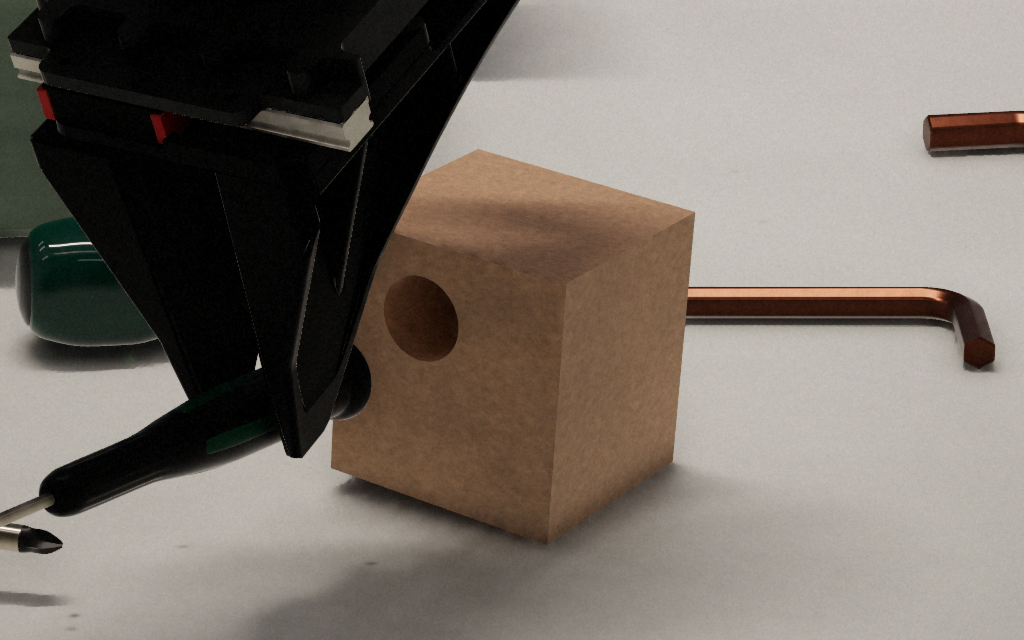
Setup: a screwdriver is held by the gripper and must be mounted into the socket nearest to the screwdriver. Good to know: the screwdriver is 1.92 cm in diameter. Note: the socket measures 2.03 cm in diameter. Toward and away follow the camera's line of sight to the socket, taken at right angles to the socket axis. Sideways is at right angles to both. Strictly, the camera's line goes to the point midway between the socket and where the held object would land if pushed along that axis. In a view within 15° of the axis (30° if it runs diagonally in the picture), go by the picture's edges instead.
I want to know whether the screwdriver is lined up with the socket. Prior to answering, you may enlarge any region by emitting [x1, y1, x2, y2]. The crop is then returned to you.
[120, 160, 520, 560]
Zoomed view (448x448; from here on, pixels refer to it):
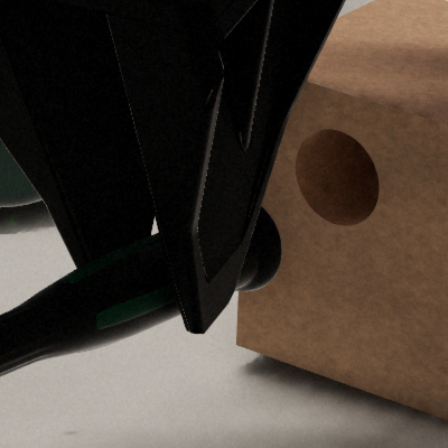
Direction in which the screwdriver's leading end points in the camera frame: [0.53, -0.23, 0.81]

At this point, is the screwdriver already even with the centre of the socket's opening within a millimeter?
No
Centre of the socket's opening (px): (337, 177)
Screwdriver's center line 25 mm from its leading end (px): (170, 273)
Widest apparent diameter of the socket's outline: 101 px
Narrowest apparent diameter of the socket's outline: 77 px

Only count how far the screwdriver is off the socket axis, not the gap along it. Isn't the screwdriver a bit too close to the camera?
No

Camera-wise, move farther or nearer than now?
Nearer
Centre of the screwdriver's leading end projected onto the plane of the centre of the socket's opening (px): (326, 197)

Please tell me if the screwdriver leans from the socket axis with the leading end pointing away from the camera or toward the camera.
Away

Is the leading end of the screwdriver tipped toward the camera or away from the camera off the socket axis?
Away
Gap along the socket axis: 27.3 mm
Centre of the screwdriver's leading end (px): (246, 240)
